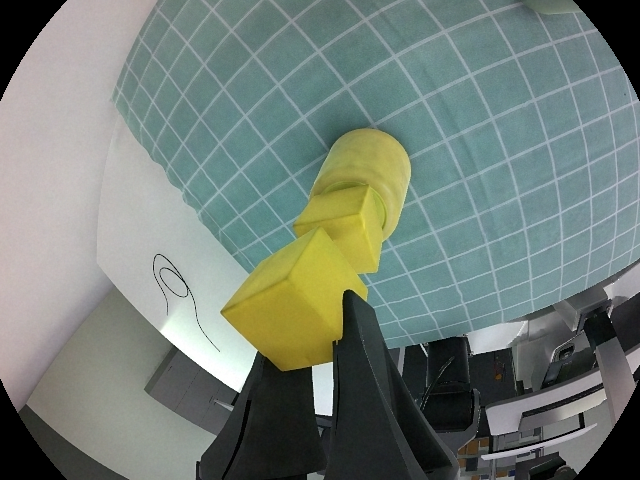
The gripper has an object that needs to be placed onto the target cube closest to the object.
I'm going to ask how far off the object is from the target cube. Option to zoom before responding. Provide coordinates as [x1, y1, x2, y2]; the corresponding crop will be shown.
[160, 120, 410, 370]
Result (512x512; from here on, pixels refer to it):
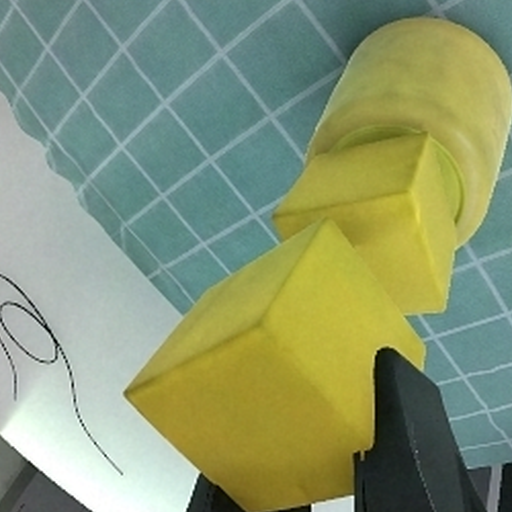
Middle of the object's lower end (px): (312, 318)
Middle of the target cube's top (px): (359, 266)
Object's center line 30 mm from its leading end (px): (263, 422)
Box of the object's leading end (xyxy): [205, 212, 427, 398]
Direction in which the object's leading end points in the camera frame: [0.24, -0.44, 0.86]
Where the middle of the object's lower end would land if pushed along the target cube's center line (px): (340, 259)
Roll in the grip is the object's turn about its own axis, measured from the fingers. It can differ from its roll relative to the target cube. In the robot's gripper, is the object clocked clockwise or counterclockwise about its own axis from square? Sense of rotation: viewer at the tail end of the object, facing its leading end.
Counterclockwise
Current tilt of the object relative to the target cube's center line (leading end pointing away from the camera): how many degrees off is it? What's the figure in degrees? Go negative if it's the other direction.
+9
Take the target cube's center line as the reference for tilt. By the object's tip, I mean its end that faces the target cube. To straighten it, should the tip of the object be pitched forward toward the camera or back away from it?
The tip should be pitched forward toward the camera.
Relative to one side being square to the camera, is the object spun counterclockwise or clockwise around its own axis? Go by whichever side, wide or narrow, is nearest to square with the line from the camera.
Clockwise
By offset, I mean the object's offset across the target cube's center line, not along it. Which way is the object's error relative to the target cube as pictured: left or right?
Left
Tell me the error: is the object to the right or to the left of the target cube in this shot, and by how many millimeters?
To the left, 4.7 millimeters
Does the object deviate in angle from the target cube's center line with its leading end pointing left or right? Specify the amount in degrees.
0°
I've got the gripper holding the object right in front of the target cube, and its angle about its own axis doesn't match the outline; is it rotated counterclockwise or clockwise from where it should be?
It's rotated 18° counterclockwise from where it should be.
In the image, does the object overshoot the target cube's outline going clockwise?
No.
